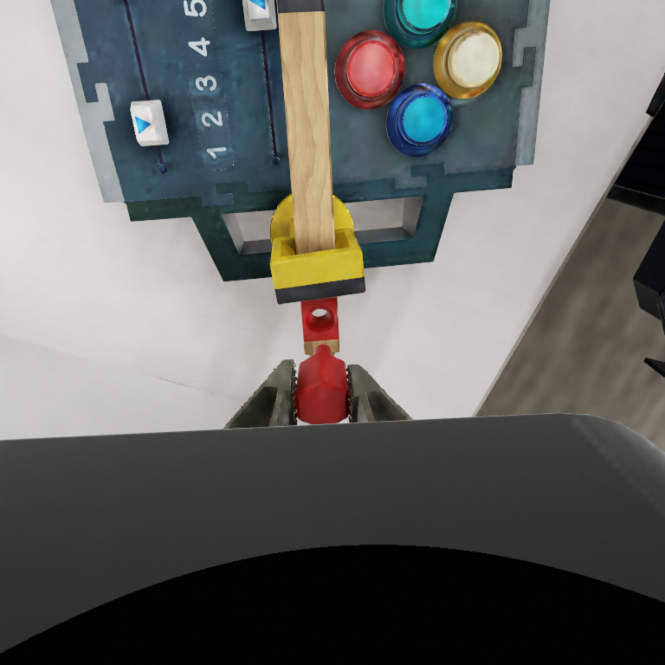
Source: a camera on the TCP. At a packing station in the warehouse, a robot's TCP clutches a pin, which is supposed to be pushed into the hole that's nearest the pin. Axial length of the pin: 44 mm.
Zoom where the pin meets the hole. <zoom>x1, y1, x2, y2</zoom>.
<zoom>270, 300, 380, 410</zoom>
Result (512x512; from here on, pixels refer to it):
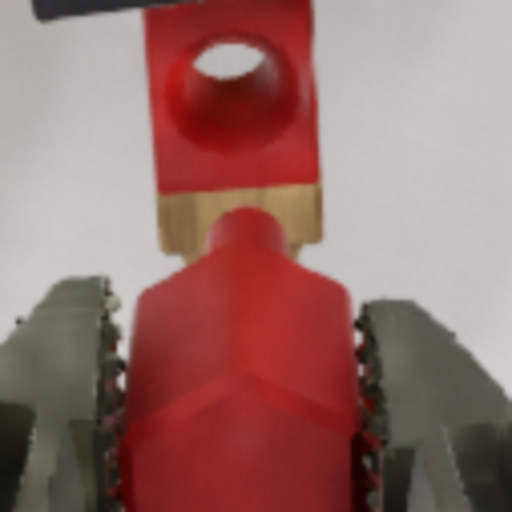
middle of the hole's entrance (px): (232,94)
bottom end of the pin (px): (246,219)
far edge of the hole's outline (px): (239,149)
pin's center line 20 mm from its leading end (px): (245,330)
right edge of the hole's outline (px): (294,86)
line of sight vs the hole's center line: 24°
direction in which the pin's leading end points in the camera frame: [-0.01, -0.41, 0.91]
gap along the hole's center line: 19.9 mm
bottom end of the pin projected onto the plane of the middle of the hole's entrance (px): (234,124)
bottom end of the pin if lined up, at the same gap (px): (244,187)
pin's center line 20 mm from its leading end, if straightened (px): (260,332)

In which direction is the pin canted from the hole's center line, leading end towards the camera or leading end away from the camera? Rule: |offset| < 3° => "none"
none
